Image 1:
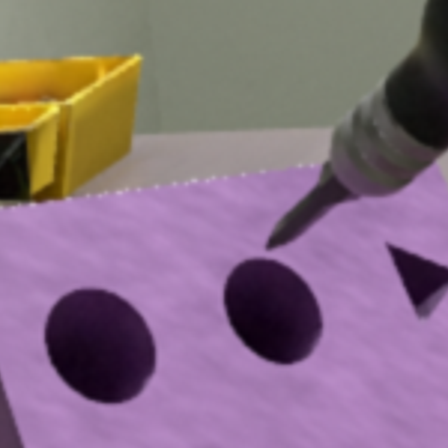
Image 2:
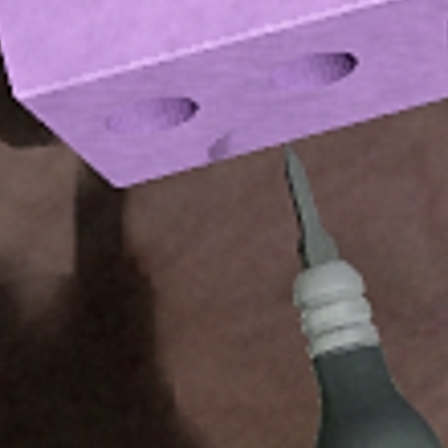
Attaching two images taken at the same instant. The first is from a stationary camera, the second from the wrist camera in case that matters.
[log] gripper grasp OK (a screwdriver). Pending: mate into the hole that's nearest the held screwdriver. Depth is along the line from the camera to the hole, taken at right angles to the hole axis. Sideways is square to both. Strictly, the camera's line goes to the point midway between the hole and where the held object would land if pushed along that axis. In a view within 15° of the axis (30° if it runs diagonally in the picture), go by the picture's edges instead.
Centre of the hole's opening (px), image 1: (273, 310)
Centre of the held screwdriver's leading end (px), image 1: (267, 247)
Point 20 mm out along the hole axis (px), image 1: (394, 208)
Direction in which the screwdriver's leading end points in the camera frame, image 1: [-0.55, 0.57, 0.61]
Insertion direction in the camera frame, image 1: [-0.55, 0.57, 0.60]
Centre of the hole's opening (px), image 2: (313, 72)
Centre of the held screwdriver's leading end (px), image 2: (287, 145)
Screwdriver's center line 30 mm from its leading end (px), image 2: (359, 399)
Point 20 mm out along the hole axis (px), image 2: (360, 234)
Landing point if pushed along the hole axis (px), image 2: (267, 75)
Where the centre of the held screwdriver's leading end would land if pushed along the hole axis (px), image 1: (219, 290)

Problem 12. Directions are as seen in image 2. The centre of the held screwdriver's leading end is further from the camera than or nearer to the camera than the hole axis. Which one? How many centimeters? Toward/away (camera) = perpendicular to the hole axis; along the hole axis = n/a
Nearer, 0.3 cm

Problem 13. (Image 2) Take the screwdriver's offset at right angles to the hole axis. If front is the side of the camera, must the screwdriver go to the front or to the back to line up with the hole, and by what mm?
To the back, 3 mm.

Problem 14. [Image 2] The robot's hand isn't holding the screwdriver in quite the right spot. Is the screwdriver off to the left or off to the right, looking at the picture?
It's off to the left.

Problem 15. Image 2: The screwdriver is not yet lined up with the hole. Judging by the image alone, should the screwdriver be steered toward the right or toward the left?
Toward the right

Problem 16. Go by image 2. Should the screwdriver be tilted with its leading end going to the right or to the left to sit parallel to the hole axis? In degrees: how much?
0°

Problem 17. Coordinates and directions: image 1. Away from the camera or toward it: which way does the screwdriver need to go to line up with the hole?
away

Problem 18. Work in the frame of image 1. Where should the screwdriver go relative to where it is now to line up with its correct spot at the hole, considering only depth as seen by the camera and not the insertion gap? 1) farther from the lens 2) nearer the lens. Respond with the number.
1
